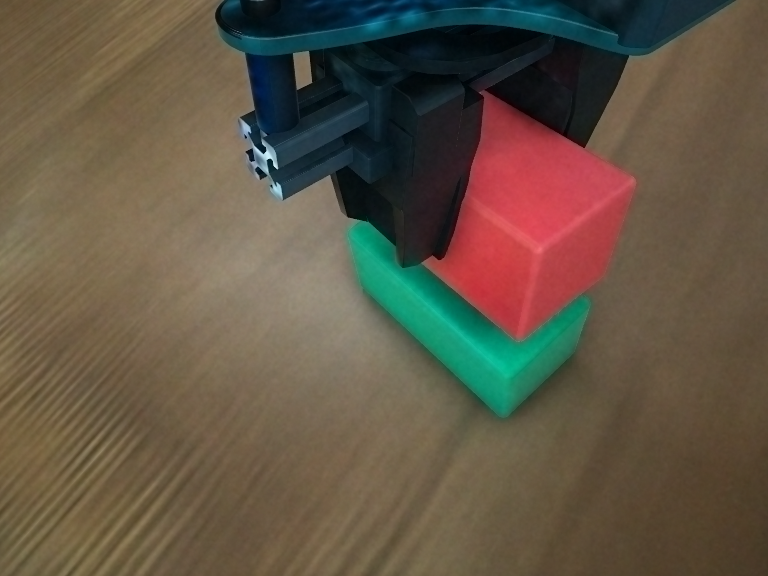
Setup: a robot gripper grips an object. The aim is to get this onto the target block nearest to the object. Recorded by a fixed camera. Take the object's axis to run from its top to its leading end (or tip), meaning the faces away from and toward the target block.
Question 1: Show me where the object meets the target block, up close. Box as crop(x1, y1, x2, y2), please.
crop(250, 60, 650, 460)
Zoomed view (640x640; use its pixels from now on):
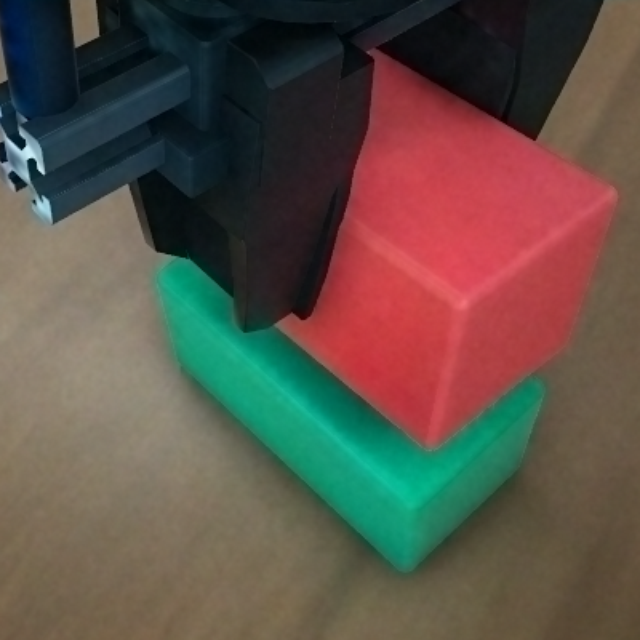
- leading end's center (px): (345, 281)
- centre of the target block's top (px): (339, 325)
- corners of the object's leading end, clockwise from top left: (146, 223), (280, 145), (569, 346), (429, 459)
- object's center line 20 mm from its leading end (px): (354, 180)
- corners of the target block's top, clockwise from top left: (149, 273), (277, 174), (552, 383), (415, 512)
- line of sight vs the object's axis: 44 degrees
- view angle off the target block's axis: 33 degrees
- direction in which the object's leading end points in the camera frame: [0.03, 0.64, 0.77]
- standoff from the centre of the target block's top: 11.9 mm
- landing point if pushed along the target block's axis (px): (344, 324)
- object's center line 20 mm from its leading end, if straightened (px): (345, 196)

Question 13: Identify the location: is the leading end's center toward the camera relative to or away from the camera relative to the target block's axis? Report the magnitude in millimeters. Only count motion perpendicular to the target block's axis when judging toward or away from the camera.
away, 0.2 mm

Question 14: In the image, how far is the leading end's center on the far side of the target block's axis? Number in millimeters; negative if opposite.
0.2

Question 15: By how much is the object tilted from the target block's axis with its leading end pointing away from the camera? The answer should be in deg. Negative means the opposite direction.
-9

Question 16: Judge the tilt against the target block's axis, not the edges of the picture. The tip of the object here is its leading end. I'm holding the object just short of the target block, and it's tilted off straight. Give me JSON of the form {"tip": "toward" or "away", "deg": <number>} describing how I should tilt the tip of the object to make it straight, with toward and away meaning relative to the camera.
{"tip": "away", "deg": 9}
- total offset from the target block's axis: 0.9 mm
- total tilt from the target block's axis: 10 degrees
